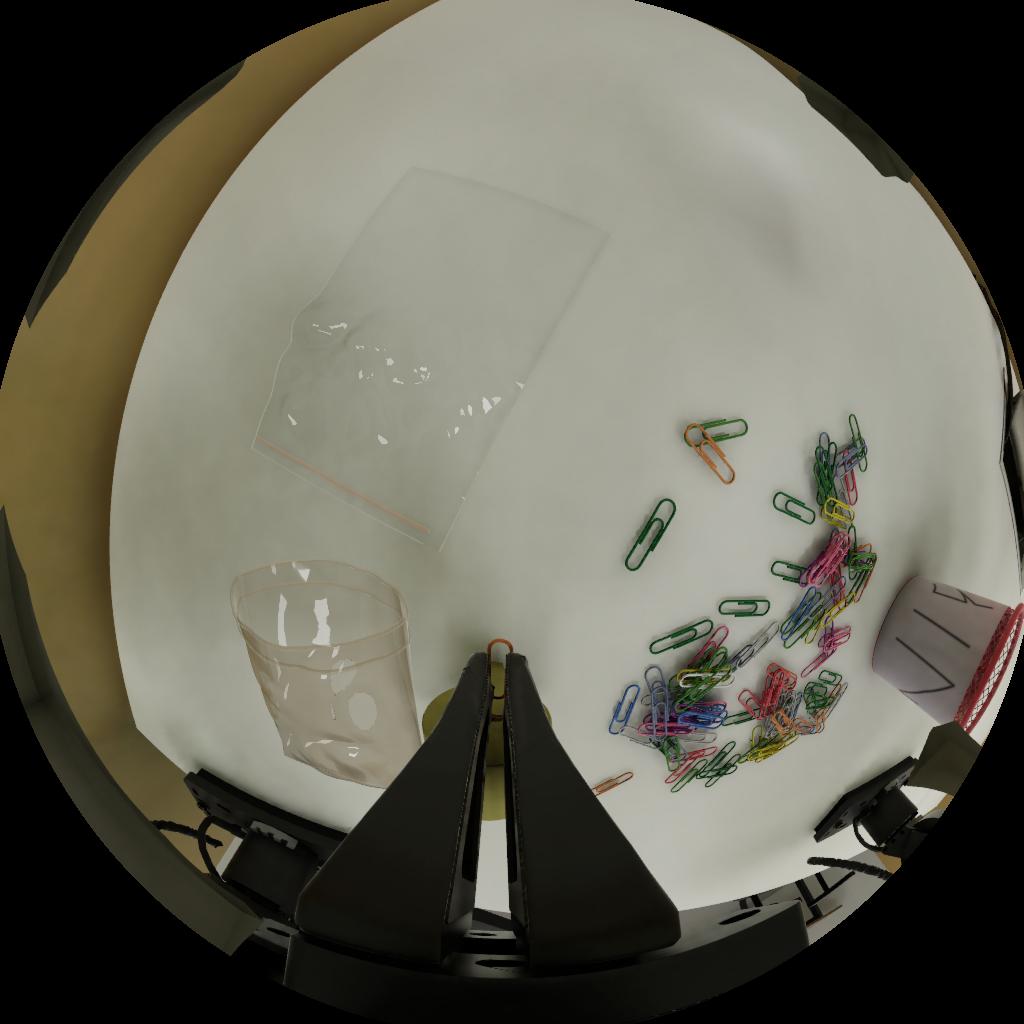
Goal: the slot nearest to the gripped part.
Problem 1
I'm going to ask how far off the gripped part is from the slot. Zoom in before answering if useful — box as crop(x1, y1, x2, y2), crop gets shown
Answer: crop(450, 630, 580, 760)
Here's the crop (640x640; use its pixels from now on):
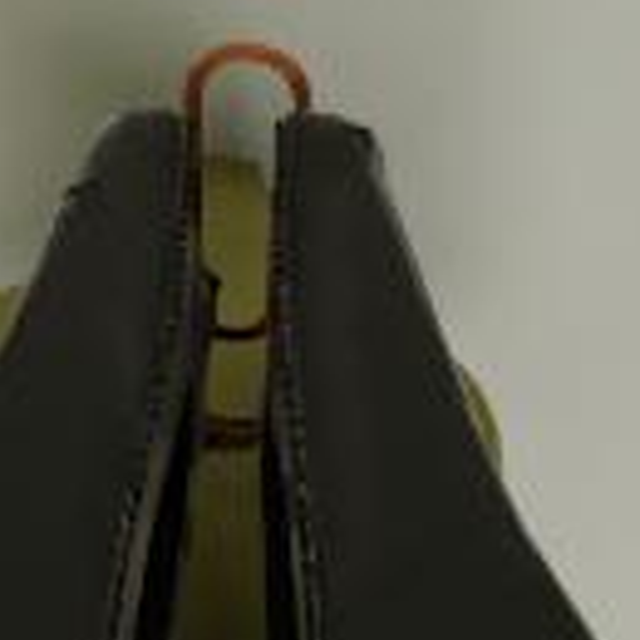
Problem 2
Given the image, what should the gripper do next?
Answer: Swing the gripped part's rear end 6 degrees away from the camera, pivoting on its leading end. Turn it 2 degrees counterclockwise, as seen from its rear end. Shift the gripped part 3.1 mm left and 5.0 mm away from the camera. Then guide it straight in.
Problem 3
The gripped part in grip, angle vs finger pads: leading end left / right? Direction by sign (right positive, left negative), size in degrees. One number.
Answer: 0
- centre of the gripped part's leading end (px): (231, 428)
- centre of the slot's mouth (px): (182, 435)
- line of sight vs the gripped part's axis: 42 degrees
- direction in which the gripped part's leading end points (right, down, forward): [-0.04, 0.96, 0.28]
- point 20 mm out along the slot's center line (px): (181, 201)
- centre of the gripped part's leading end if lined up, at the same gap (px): (181, 378)
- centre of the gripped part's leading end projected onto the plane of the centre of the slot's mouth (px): (230, 486)
